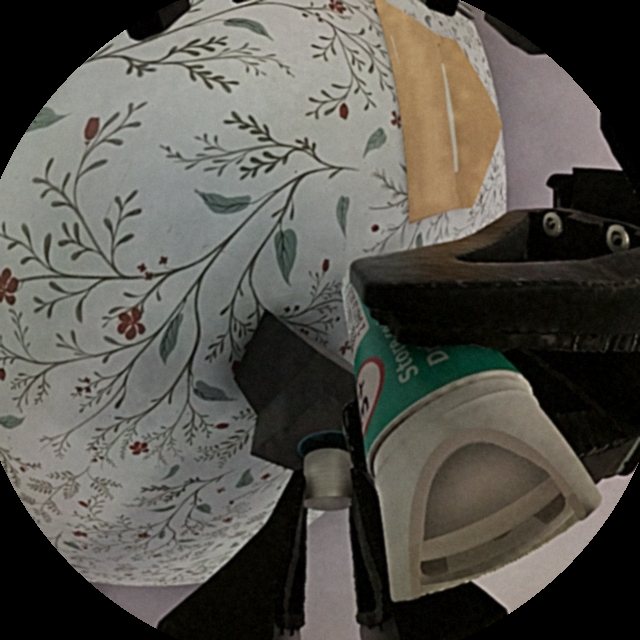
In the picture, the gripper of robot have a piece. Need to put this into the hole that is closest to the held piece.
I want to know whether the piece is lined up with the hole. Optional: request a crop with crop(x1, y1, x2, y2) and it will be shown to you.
crop(280, 420, 390, 530)
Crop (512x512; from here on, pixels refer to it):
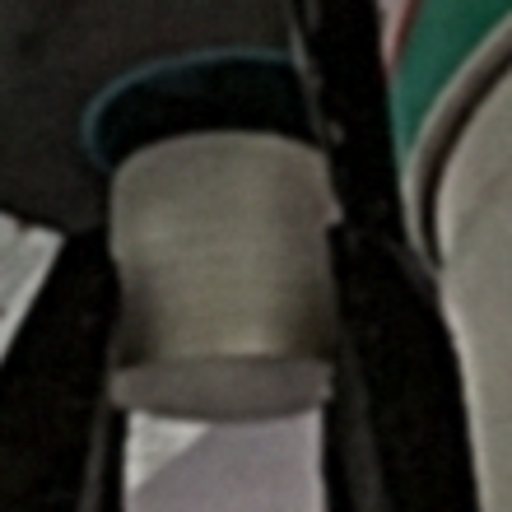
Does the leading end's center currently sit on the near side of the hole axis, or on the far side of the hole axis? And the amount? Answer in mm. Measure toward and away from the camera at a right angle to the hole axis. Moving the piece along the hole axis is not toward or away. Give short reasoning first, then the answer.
Leading end at (225, 185), hole at (223, 132)
Gap along the axis ≈ 4.8 mm
Pushed straight in, it lands at (221, 142)
Its miss has a component of 10.0 px to the far side
Scale that way ≈ 5.63 px/mm
Offset = 10.0 / 5.63 = 1.8 mm
=> far side, 1.8 mm
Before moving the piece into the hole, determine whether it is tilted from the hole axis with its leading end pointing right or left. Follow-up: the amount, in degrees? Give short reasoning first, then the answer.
Leading end at (225, 185)
20 mm back along its center line: (228, 389)
If it were straight, that would be at (244, 386)
The difference has a component of 15.7 px left
At about 12.76 px/mm, that's 15.7 / 12.76 = 1.2 mm
Its tail end leans asin(1.2 / 20) = 3° that way, so its leading end points right
=> right, 3°
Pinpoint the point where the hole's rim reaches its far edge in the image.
(229, 193)
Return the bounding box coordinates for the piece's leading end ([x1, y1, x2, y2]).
[114, 130, 336, 232]
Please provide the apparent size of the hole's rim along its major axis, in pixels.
260 px
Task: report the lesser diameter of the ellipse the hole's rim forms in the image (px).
135 px
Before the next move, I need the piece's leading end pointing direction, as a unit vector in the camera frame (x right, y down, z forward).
[0.01, -0.47, 0.88]
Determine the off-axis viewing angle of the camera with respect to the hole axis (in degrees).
57°
